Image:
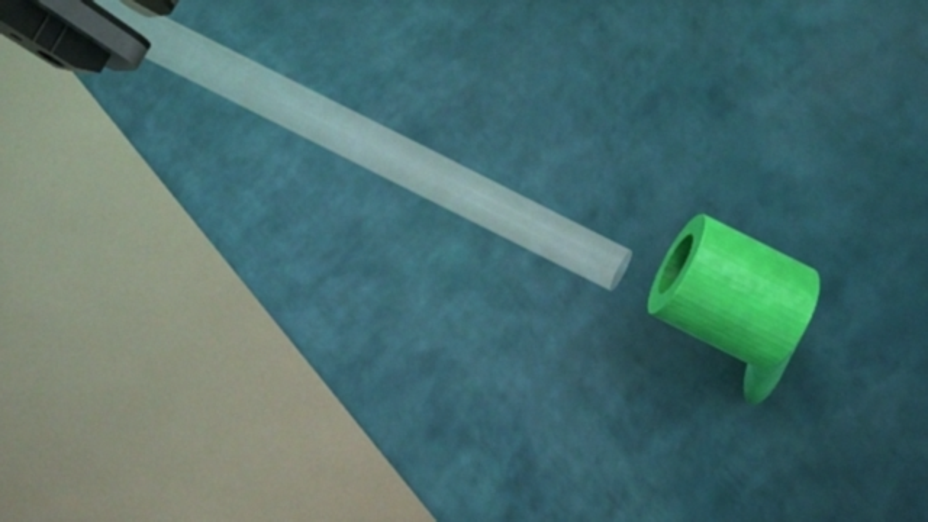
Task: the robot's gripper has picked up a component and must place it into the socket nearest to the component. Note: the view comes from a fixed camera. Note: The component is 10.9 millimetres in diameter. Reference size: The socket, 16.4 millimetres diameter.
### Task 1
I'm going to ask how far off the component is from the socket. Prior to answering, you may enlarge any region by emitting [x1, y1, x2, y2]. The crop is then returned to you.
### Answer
[440, 110, 760, 430]
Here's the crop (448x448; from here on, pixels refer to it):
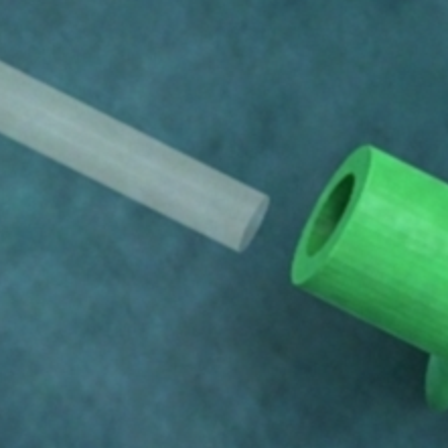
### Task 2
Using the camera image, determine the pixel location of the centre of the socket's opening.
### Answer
(330, 214)
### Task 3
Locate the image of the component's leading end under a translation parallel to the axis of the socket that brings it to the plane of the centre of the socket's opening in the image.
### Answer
(316, 255)
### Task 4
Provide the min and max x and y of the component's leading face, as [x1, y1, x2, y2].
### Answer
[238, 195, 269, 252]
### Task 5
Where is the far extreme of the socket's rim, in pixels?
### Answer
(320, 210)
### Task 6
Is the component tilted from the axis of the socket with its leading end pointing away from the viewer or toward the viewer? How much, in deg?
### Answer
0°
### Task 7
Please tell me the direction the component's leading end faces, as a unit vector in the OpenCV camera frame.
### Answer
[0.89, 0.45, 0.02]
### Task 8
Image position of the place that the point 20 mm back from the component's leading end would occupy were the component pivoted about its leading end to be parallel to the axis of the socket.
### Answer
(150, 172)
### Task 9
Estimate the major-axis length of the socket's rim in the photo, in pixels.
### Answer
94 px
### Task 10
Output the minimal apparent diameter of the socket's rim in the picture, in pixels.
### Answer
22 px
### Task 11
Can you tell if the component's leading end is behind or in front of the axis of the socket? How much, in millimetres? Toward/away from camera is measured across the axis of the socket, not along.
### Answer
In front, 5 mm
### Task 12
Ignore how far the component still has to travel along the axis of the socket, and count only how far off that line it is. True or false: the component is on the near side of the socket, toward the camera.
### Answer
True
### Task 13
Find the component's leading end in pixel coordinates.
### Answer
(253, 224)
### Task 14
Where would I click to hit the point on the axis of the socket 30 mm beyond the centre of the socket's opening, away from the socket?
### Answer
(178, 138)
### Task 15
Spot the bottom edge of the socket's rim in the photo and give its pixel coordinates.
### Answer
(308, 256)
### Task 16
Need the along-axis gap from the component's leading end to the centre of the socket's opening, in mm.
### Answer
12 mm
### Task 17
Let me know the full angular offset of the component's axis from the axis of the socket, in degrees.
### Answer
0°
